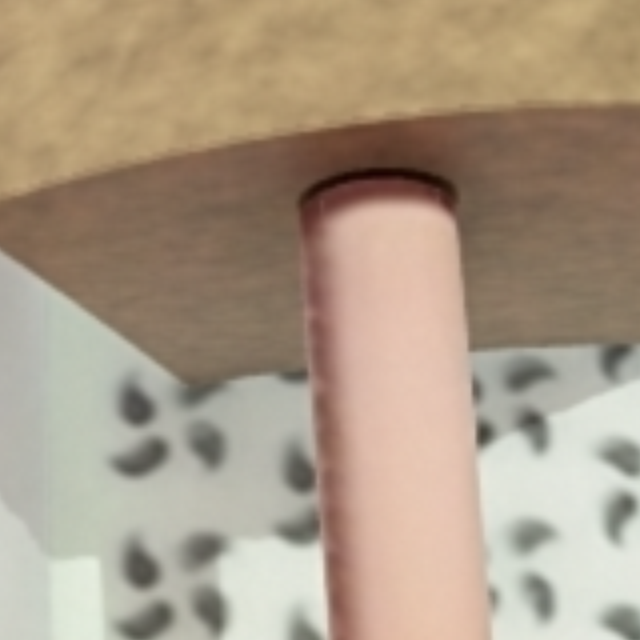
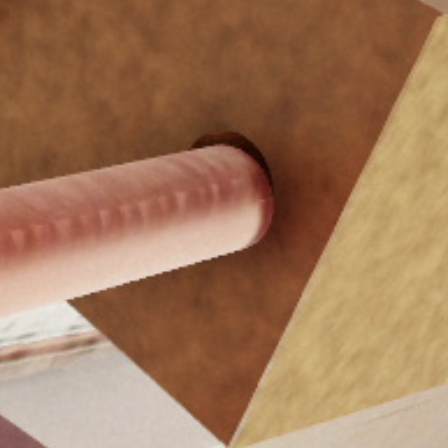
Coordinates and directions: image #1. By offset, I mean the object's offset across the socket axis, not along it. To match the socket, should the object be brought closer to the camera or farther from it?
Farther
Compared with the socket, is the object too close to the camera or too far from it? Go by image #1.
Too close
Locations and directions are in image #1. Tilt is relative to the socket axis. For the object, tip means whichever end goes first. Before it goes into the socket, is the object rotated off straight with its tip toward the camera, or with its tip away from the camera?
It's rotated with its tip away from the camera.
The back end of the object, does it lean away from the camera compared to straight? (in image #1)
No
